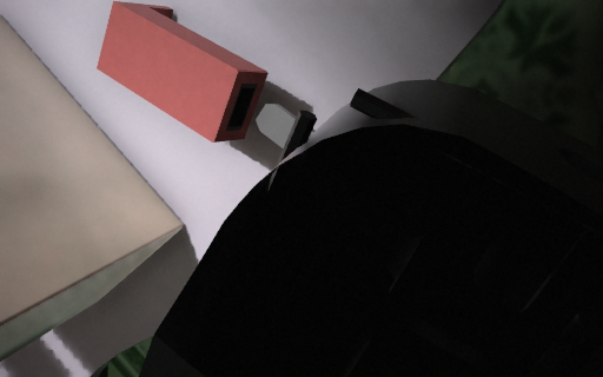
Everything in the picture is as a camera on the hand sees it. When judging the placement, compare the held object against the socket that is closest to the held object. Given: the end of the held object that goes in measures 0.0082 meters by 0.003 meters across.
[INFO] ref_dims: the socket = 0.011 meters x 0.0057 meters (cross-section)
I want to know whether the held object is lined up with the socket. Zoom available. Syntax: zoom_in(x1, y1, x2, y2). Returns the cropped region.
zoom_in(190, 50, 310, 170)
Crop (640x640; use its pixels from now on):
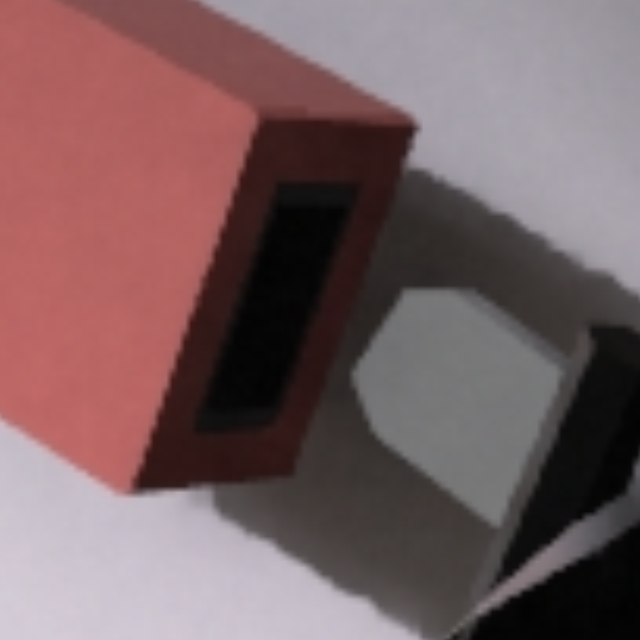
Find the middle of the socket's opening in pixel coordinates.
(276,308)
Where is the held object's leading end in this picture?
(385,332)
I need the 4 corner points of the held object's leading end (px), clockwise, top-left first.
(405,272), (429,274), (365,391), (341,391)
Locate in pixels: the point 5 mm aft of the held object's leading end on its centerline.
(461,390)
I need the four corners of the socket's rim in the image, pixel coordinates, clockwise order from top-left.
(277,203), (348,205), (275,407), (204,413)
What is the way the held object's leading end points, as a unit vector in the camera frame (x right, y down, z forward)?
[-0.75, -0.59, 0.31]
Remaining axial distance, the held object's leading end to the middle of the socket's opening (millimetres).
5.9 mm
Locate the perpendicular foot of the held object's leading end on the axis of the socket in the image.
(368,363)
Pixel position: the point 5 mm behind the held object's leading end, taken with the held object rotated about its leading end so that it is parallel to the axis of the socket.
(465,379)
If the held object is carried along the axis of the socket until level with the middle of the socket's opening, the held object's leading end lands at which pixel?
(292,279)
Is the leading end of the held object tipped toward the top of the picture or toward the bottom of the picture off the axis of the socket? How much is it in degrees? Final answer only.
Up, 6°
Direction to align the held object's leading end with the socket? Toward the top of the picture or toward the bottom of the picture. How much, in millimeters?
Down, 1.6 mm
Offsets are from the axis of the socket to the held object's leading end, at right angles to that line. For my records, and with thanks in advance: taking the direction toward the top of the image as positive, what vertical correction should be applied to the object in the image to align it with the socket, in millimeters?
-1.6 mm
